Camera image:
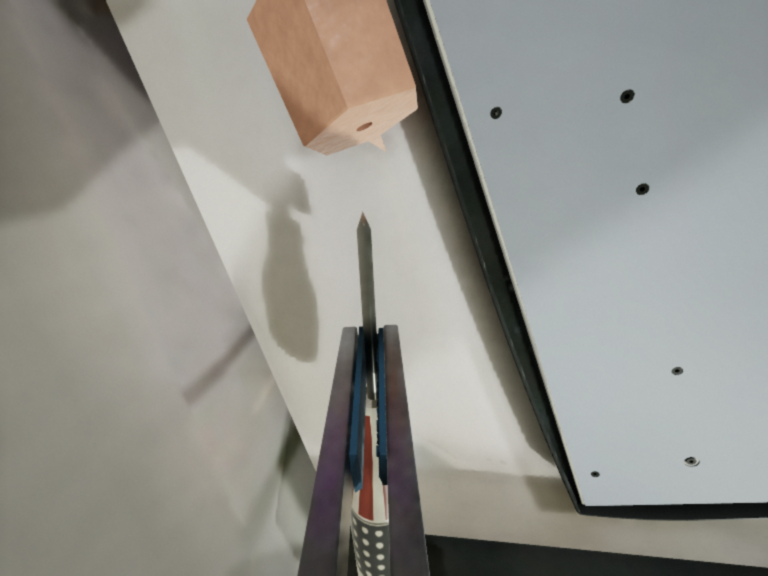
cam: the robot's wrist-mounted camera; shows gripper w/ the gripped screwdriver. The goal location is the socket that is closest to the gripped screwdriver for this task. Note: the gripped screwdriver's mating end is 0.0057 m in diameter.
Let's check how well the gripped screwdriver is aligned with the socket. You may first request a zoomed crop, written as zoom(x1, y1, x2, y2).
zoom(240, 80, 460, 300)
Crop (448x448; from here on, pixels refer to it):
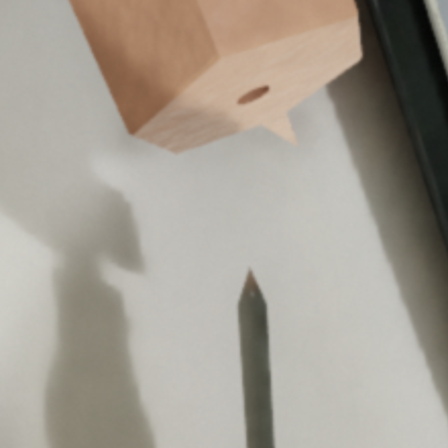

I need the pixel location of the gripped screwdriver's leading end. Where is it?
[249, 266]

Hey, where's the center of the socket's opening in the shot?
[253, 95]

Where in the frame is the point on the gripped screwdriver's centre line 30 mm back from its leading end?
[258, 423]

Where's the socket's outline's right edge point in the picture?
[269, 87]

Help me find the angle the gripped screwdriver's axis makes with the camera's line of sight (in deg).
88.3°

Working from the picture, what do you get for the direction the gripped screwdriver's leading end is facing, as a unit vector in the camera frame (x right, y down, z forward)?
[-0.04, -0.97, -0.23]

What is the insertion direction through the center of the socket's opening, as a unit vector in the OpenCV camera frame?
[-0.39, -0.89, -0.23]

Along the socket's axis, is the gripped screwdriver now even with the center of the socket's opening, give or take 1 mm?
no

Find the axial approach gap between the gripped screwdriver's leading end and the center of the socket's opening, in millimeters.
27 mm

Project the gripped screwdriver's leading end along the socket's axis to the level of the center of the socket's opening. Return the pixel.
[186, 118]

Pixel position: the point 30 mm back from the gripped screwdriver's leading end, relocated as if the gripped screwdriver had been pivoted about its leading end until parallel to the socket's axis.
[311, 411]

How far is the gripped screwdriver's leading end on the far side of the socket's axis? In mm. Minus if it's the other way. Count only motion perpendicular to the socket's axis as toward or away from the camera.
-4

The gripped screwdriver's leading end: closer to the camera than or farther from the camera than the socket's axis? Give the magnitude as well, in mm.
closer, 4 mm

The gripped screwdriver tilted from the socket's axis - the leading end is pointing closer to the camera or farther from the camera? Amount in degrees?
farther, 0.8°

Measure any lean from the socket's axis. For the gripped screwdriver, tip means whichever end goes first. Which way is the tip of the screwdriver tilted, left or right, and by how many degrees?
Right, 20.6 degrees

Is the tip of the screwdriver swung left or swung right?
It's swung right.
